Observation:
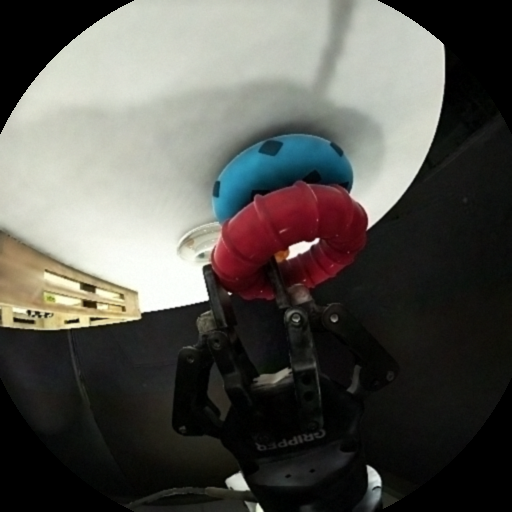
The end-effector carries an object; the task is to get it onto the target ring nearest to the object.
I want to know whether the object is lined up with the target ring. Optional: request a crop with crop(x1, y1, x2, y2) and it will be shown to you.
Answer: crop(150, 120, 380, 350)
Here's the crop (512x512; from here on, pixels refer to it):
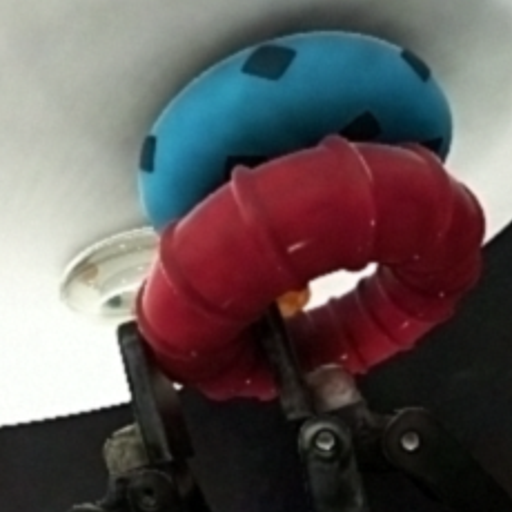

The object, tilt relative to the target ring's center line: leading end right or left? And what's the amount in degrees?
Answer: Left, 4 degrees

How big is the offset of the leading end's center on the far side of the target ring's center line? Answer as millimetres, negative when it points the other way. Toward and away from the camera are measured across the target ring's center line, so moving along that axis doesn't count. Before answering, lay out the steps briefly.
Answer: Leading end at (303, 255), target ring at (318, 210)
Gap along the axis ≈ 11.2 mm
Pushed straight on, it lands at (291, 221)
Its miss has a component of 1.4 px away from the camera
Scale that way ≈ 1.36 px/mm
Offset = 1.4 / 1.36 = 1.0 mm
=> 1.0

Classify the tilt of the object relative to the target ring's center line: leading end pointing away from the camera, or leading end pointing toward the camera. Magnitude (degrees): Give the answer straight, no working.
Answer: Away, 15 degrees
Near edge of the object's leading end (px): (256, 154)
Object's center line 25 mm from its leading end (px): (334, 330)
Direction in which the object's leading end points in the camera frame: [-0.24, -0.82, 0.51]
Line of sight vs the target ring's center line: 66 degrees
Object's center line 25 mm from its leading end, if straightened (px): (330, 338)
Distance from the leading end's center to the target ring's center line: 8.4 mm
